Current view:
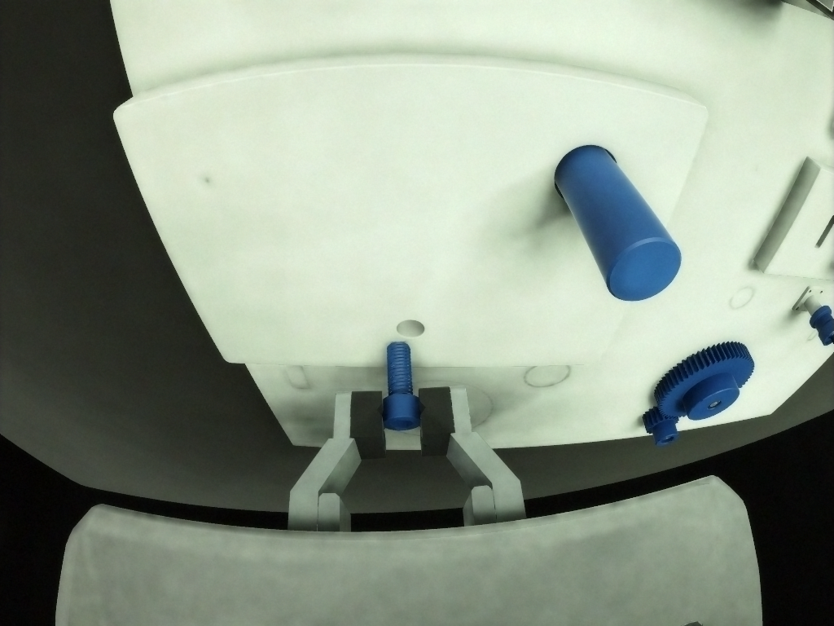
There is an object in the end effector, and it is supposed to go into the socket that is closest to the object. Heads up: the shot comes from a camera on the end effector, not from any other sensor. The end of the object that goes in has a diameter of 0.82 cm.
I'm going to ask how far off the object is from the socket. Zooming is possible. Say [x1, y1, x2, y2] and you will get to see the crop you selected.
[320, 300, 470, 450]
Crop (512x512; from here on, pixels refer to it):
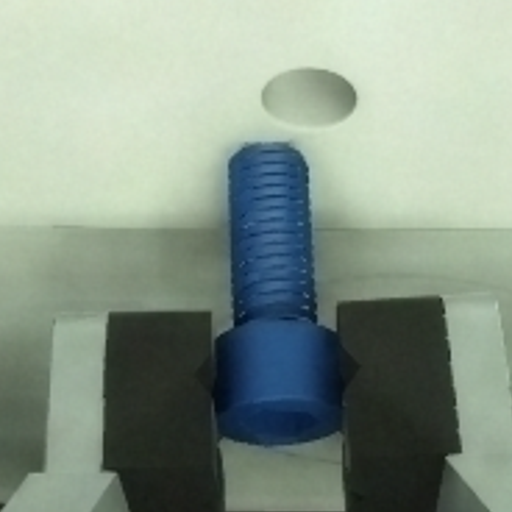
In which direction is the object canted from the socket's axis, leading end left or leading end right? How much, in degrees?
left, 4.5 degrees
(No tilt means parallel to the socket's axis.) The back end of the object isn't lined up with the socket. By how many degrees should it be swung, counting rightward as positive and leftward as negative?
-4.5°
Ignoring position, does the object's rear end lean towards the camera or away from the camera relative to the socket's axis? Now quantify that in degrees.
away, 6.1 degrees
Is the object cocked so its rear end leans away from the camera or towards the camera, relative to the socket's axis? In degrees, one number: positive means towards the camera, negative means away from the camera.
-6.1
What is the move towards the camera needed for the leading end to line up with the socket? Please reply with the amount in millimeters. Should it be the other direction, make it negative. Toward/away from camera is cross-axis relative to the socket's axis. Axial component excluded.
8.7
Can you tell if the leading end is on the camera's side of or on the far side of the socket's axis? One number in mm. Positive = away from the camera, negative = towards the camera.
8.7
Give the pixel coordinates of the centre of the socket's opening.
[308, 101]
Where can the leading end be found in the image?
[268, 163]
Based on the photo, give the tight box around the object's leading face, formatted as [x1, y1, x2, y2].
[228, 142, 308, 183]
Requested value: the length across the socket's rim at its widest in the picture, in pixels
93 px
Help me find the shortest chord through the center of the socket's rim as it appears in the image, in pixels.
59 px
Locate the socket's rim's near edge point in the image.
[310, 70]
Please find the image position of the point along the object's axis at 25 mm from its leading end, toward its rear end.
[281, 393]
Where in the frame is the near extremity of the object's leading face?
[268, 141]
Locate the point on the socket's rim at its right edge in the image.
[355, 102]
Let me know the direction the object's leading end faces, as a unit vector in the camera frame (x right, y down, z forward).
[-0.07, -0.81, 0.59]
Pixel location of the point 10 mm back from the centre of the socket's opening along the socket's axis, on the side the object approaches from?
[307, 184]
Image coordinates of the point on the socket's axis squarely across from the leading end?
[308, 110]
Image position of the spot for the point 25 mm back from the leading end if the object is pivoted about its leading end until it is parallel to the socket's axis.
[260, 381]
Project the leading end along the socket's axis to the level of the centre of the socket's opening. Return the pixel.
[268, 155]
